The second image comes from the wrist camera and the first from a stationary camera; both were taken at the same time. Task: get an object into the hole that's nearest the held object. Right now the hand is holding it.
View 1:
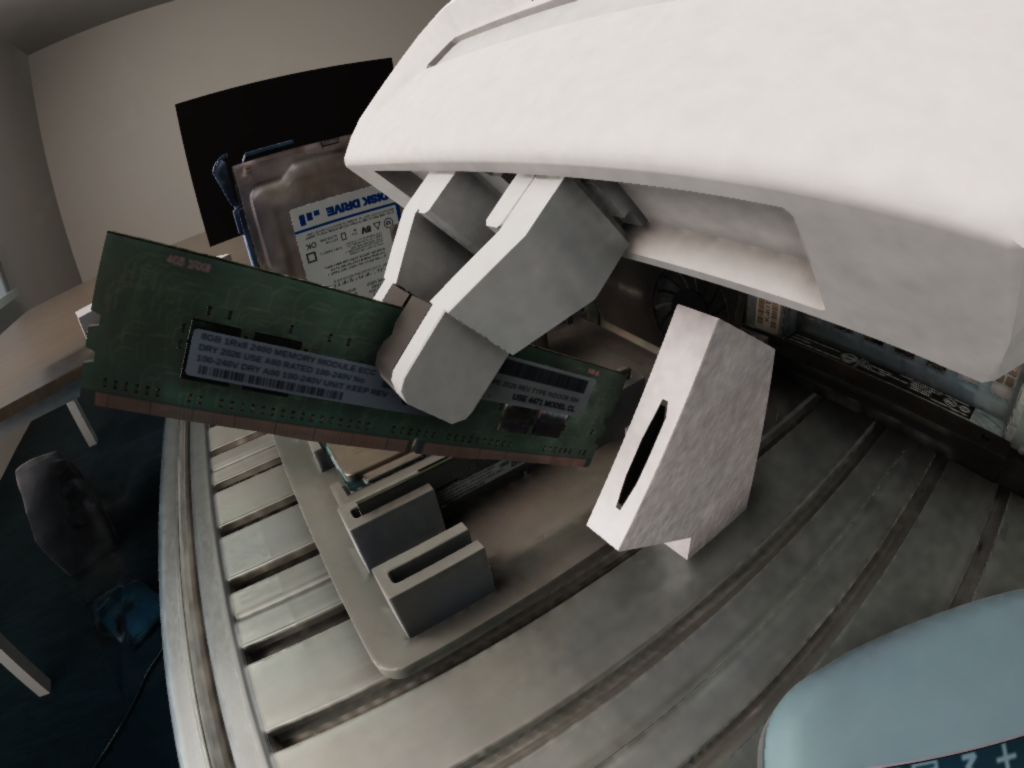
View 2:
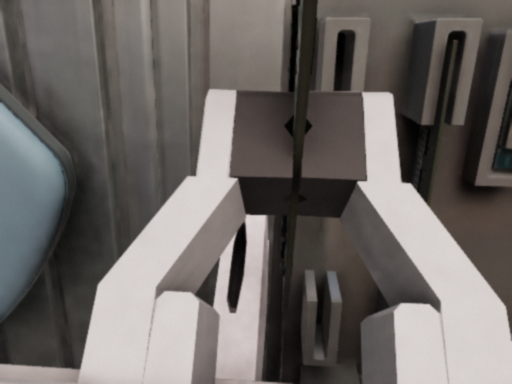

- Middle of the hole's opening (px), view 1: (641, 456)
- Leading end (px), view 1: (606, 421)
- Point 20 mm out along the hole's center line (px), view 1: (596, 454)
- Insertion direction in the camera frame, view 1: [0.76, 0.13, 0.63]
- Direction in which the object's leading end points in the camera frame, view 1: [0.75, 0.17, 0.64]
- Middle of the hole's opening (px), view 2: (238, 262)
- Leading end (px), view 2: (285, 273)
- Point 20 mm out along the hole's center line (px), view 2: (233, 229)
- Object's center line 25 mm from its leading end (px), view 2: (288, 234)
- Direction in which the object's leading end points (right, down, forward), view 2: [0.03, 0.59, 0.81]
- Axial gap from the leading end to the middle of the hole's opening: 1 mm
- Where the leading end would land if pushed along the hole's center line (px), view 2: (285, 274)
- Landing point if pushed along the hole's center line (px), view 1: (608, 421)
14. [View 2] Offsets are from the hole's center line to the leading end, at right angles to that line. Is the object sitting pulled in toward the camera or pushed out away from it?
Pulled in toward the camera, 5 mm.
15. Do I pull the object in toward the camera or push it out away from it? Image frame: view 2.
Push it out away from the camera, 5 mm.
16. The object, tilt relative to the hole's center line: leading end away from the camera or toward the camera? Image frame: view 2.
Away
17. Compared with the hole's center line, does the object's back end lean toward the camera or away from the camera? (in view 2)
Toward
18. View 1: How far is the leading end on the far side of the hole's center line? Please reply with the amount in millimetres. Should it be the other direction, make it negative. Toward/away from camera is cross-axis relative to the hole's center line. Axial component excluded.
13
